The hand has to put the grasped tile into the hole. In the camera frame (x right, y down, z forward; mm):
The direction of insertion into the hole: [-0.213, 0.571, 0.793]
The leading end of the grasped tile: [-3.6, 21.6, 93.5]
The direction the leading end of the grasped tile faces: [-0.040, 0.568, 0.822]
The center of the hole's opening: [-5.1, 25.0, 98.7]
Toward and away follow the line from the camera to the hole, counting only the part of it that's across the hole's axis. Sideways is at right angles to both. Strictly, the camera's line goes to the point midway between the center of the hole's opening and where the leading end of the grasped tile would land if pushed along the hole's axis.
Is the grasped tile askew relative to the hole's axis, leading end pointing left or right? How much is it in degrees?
Right, 9 deg

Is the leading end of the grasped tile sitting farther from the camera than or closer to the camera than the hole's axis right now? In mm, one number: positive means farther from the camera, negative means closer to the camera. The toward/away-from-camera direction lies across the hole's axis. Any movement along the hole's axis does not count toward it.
0

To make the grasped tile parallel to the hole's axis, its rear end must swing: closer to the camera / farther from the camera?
Farther
